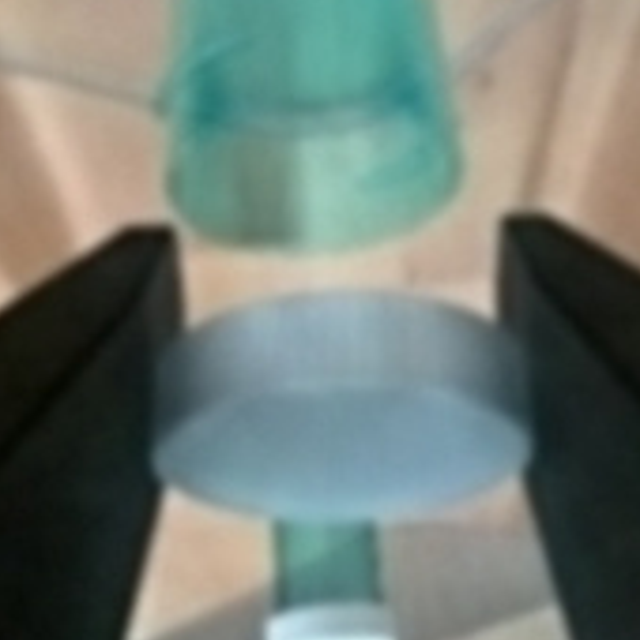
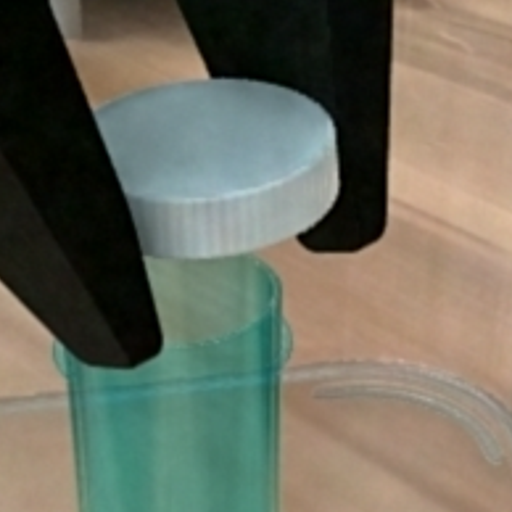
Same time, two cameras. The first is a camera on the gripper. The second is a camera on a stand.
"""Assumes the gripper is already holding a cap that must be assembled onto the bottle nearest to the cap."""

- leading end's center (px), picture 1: [342, 373]

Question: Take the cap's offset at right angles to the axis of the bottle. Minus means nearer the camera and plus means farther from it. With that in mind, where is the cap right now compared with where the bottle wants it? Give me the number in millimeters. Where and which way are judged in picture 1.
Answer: +5 mm

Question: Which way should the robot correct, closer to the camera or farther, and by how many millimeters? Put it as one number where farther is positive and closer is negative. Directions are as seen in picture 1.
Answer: -5 mm
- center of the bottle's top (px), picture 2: [172, 289]
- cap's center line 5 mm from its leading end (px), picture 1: [343, 441]
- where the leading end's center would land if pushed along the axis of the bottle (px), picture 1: [329, 217]
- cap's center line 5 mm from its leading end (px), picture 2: [201, 148]
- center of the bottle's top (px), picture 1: [316, 186]

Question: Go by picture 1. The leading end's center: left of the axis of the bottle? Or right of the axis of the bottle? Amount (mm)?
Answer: 1 mm right

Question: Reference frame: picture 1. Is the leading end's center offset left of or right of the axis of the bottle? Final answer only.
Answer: right
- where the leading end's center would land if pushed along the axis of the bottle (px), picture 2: [209, 304]

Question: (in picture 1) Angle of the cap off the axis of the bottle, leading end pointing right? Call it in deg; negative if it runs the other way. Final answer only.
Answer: 3

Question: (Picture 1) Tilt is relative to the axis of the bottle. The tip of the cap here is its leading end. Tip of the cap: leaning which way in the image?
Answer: Right
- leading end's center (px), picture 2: [205, 193]
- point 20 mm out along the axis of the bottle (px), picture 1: [336, 449]
